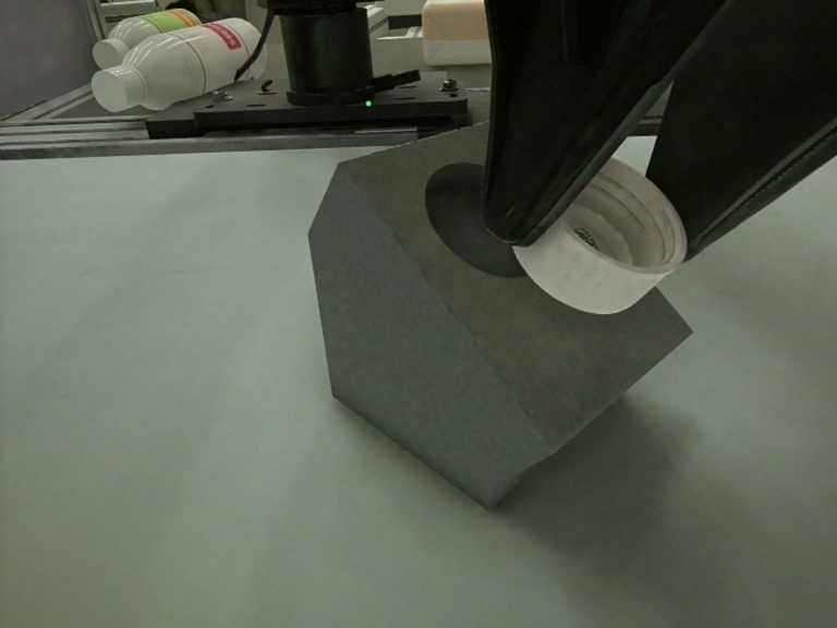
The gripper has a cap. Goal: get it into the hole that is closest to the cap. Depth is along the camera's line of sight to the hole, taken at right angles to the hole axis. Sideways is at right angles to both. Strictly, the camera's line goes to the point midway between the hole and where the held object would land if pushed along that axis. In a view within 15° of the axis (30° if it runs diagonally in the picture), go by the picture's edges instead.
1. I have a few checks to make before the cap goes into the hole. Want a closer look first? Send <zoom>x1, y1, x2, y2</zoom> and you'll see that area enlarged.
<zoom>240, 20, 760, 540</zoom>
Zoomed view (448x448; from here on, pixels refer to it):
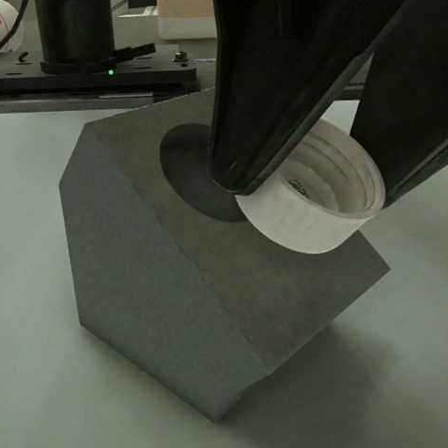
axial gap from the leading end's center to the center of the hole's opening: 18.9 mm
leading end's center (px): [287, 203]
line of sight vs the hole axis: 50 degrees
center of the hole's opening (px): [215, 170]
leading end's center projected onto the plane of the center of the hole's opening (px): [243, 245]

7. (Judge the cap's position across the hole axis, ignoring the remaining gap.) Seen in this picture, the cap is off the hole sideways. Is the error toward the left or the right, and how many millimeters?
Toward the right, 18.8 mm

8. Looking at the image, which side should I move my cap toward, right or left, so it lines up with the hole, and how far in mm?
Left, 18.8 mm

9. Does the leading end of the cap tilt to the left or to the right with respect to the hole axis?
right

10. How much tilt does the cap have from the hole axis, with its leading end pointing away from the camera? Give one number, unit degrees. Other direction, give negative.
-1
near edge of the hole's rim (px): [184, 200]

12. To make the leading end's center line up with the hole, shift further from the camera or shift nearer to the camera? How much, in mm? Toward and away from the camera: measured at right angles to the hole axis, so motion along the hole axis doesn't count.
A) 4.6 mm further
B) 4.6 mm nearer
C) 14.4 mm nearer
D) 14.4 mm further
D

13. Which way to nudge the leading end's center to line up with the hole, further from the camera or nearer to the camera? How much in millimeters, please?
further, 14.4 mm
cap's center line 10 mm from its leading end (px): [312, 173]
